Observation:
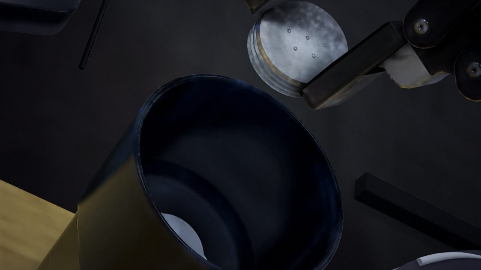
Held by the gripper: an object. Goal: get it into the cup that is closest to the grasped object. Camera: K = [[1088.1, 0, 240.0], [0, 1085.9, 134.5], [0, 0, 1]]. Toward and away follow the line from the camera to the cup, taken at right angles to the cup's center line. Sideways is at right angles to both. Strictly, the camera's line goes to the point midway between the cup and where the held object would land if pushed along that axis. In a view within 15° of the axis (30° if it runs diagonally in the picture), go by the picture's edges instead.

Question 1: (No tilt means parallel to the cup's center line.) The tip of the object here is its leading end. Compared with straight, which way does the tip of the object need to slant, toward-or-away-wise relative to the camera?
Toward the camera

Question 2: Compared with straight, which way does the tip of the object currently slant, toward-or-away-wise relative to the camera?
Away from the camera

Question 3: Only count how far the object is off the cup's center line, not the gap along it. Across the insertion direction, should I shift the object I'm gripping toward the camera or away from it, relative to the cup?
I should shift it toward the camera.

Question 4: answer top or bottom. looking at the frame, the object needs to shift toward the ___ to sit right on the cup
bottom
